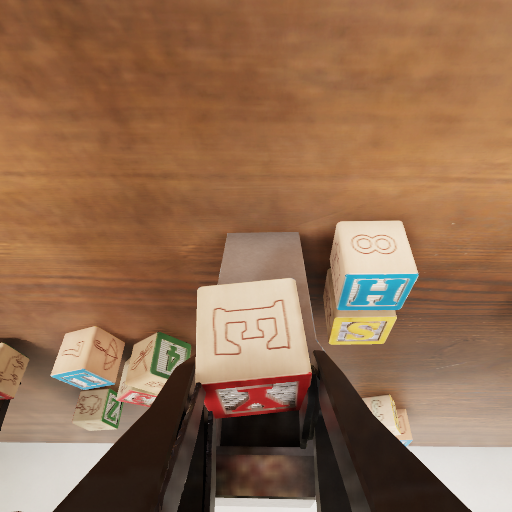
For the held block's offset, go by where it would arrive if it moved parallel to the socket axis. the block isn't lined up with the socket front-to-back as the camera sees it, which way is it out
back, away from the camera
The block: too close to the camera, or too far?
Too far
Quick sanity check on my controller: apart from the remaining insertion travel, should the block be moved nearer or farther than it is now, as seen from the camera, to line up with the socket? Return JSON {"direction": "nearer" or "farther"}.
{"direction": "nearer"}
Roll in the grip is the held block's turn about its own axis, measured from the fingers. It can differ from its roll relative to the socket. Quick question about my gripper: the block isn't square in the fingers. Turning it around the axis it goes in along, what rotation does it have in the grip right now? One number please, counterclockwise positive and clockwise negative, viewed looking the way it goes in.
6°
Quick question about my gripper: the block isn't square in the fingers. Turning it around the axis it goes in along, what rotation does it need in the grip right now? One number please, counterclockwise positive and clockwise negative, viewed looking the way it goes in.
-6°
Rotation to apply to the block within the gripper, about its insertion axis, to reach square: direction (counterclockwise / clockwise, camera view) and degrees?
clockwise, 6°
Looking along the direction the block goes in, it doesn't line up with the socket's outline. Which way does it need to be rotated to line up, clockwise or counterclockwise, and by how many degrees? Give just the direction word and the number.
clockwise 6
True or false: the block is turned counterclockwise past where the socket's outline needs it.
True
